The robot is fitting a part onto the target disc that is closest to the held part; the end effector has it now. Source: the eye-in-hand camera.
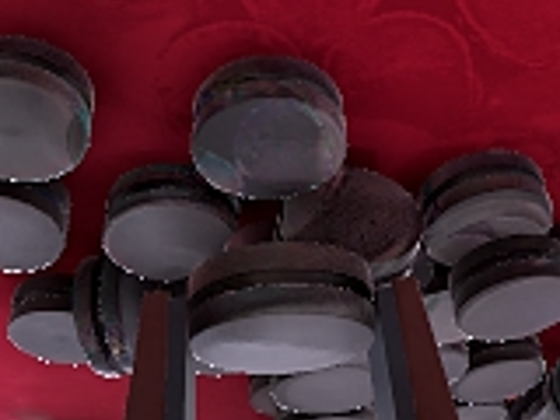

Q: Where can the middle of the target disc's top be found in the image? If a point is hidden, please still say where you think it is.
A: [269, 152]
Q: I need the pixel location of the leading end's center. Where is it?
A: [279, 280]
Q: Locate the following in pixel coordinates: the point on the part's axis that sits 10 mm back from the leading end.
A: [281, 331]
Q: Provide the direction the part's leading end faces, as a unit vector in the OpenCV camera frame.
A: [0.00, -0.77, 0.64]
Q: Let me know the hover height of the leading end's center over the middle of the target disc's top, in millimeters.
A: 35
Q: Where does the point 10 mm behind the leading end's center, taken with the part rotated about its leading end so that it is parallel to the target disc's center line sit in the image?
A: [281, 327]
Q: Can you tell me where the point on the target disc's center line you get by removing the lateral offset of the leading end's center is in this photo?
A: [276, 294]
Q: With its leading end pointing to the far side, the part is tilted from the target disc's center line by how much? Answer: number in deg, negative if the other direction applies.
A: -9
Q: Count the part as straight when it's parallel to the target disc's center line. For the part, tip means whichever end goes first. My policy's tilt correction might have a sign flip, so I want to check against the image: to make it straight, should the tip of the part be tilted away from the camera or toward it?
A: The tip should be tilted away from the camera.
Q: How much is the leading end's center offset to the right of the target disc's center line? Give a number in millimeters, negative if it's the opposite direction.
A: 1
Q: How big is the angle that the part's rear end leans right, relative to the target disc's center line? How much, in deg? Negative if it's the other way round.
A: 0
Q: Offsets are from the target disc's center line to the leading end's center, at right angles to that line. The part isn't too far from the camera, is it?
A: No, it isn't.
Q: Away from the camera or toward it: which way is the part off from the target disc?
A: toward
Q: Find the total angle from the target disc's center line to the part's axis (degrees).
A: 9
